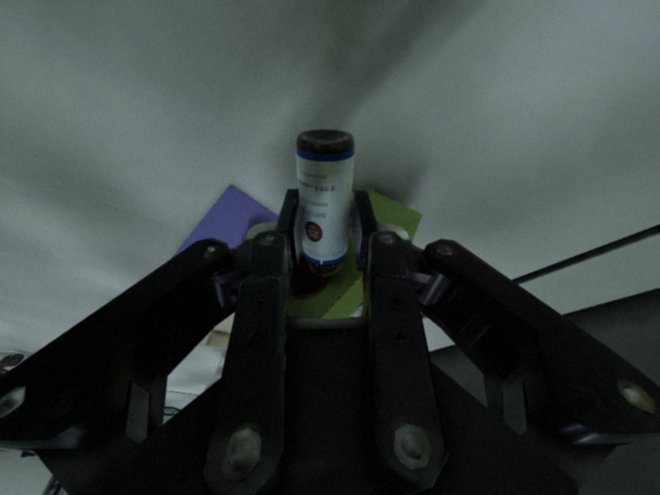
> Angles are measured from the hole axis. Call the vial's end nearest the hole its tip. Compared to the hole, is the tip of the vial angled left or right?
Left.

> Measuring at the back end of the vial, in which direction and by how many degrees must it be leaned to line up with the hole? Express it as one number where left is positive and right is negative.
+2°

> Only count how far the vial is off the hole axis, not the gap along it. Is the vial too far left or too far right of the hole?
right

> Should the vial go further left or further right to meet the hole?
left

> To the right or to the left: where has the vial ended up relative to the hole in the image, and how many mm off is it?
To the right, 14.5 mm

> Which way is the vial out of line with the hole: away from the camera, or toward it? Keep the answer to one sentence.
It is out of line away from the camera.

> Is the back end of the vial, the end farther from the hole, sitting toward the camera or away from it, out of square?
Away from it

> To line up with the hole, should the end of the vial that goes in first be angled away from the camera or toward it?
away
